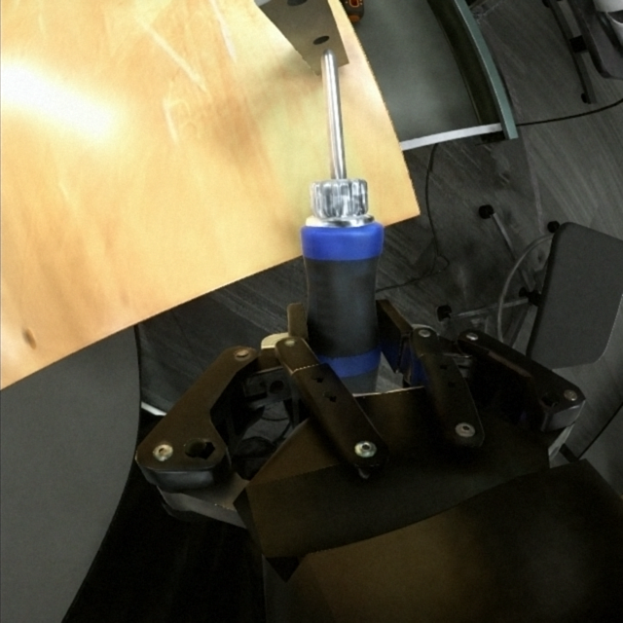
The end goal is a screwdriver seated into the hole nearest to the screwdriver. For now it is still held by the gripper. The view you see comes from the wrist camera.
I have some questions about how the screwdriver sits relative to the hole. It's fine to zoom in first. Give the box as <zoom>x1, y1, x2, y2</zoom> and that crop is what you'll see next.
<zoom>280, 0, 410, 130</zoom>
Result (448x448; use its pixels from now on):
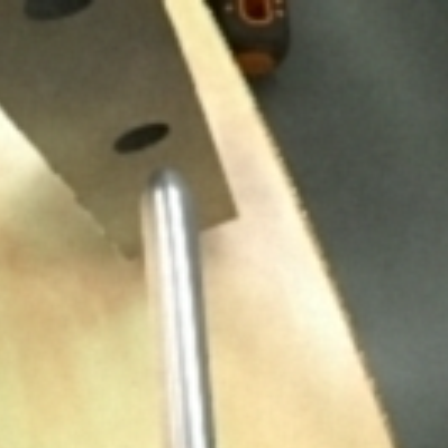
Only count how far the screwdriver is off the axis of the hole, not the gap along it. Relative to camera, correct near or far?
Far
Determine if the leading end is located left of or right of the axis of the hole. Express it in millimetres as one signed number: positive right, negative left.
0.6
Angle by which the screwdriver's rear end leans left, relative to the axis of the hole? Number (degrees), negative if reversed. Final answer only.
18.8
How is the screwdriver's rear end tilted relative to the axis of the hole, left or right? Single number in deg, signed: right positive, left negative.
-18.8
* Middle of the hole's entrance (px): [141, 138]
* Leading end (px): [165, 172]
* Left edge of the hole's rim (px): [113, 149]
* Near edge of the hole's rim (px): [135, 128]
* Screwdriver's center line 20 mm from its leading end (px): [177, 319]
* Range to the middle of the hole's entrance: 15.0 cm
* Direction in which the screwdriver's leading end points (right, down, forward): [-0.07, -0.91, -0.42]
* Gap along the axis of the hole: 7.0 mm
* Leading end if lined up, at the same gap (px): [164, 181]
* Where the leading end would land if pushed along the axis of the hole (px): [141, 128]
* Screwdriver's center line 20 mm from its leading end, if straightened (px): [232, 308]
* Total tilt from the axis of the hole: 18.9°
